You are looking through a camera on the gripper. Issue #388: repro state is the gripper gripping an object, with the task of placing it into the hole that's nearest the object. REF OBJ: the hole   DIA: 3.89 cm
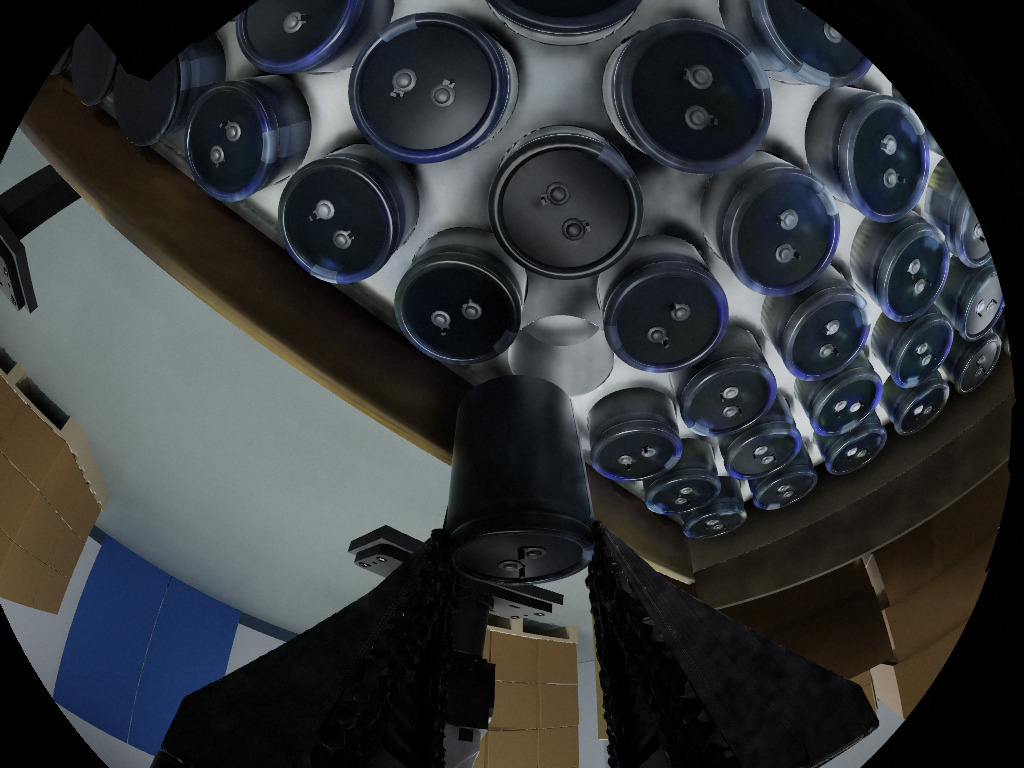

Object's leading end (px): x=516, y=417
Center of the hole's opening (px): x=561, y=360
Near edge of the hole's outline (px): x=566, y=315
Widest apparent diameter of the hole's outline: 105 px
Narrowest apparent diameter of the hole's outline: 81 px
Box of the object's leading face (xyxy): [457, 372, 574, 453]
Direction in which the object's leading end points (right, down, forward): [-0.02, -0.66, 0.75]
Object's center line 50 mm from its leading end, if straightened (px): x=496, y=564
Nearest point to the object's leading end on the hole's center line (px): x=560, y=415
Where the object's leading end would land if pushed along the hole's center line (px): x=523, y=362
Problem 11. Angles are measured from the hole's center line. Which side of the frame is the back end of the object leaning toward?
Right
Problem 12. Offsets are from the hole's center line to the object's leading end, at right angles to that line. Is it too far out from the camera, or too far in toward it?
Too far out from the camera, 2.4 mm.
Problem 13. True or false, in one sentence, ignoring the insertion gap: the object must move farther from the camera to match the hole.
False, it must not move farther from the camera.
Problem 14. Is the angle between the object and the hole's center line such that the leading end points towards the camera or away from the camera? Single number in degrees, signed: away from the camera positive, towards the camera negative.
+2
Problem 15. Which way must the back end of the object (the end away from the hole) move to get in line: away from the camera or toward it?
Away from the camera
